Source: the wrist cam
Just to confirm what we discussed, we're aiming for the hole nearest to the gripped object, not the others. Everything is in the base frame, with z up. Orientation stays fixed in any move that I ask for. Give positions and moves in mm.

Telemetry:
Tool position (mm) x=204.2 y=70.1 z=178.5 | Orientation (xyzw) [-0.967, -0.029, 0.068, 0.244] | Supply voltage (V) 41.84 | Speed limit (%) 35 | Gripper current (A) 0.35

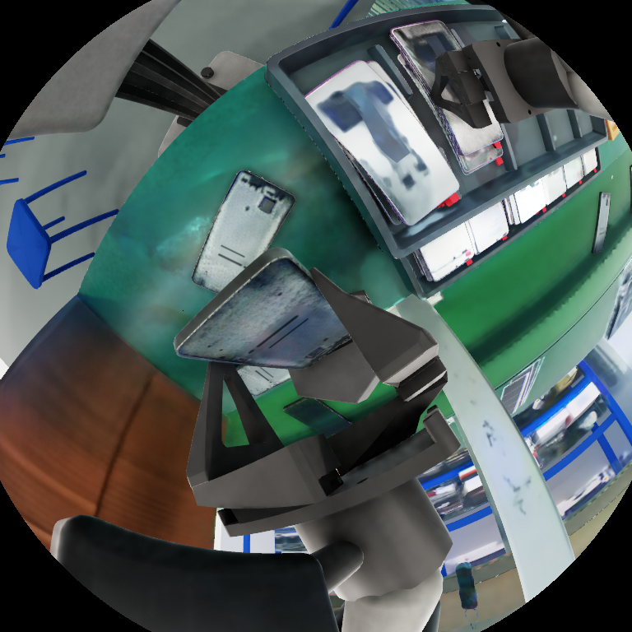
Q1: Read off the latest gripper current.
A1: 0.35 A

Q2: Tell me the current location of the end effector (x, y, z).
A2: x=204.2 y=70.1 z=178.5
